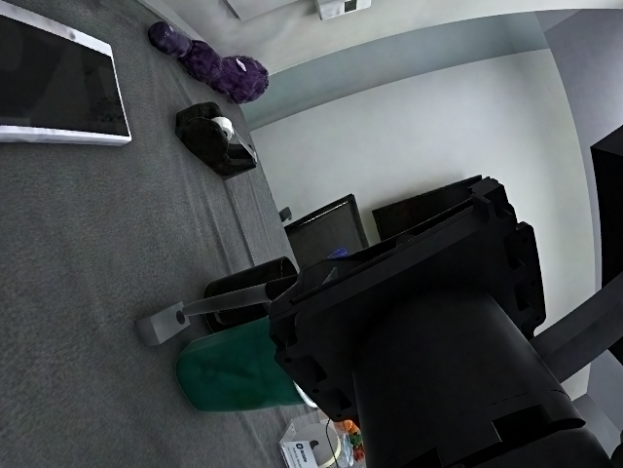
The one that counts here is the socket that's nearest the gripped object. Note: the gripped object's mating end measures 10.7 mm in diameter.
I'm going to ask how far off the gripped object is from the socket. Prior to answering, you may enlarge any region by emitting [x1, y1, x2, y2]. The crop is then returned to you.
[140, 260, 240, 360]
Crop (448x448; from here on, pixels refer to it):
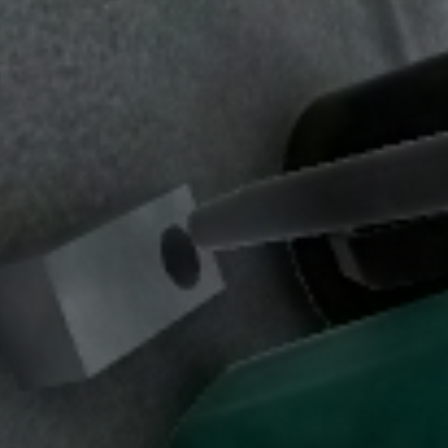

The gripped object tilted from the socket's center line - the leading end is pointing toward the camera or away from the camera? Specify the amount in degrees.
21° away

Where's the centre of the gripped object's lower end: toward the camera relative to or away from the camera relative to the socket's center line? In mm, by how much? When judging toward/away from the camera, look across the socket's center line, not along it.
4.2 mm toward

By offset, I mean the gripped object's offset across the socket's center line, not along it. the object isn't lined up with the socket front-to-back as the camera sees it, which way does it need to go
back, away from the camera

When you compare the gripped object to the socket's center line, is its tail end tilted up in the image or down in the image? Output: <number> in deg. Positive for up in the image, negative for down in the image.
0

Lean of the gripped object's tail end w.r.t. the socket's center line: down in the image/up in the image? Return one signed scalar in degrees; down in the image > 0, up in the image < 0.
0
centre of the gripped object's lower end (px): (202, 228)
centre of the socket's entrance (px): (180, 257)
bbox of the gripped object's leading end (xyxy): [183, 206, 220, 251]
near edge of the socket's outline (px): (162, 262)
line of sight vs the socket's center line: 54°
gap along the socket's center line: 10.3 mm
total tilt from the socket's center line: 21°
